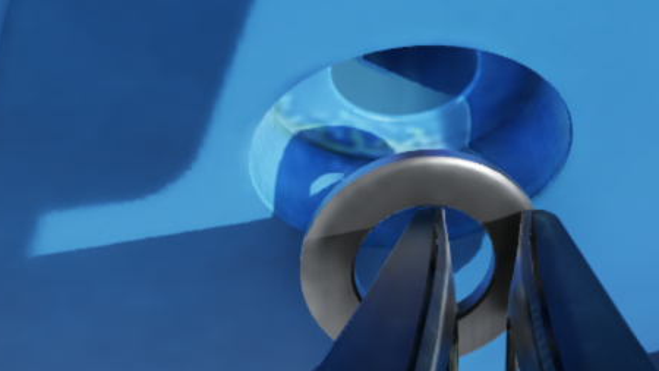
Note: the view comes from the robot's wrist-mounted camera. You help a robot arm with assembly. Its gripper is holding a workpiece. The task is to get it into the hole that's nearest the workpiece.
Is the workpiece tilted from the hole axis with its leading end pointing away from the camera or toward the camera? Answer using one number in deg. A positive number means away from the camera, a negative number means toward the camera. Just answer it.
23
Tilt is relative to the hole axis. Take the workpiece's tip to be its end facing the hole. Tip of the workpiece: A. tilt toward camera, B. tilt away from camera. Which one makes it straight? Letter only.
A
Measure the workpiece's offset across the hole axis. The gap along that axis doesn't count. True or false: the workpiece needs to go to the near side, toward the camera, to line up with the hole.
True
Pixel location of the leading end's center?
(423, 254)
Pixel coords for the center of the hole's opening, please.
(416, 159)
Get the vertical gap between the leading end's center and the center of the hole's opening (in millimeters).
8.1
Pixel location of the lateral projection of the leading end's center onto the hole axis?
(422, 215)
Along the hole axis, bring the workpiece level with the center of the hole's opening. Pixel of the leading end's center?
(417, 198)
